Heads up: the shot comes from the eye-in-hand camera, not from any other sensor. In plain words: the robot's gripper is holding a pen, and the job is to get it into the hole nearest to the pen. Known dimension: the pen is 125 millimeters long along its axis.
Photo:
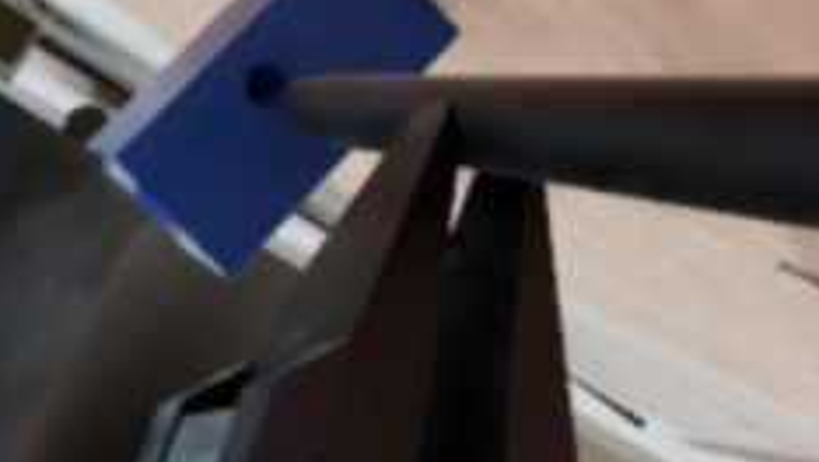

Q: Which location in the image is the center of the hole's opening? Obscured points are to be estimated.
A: [266, 86]

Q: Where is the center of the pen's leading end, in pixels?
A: [273, 104]

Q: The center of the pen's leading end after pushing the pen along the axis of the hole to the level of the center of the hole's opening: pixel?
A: [259, 103]
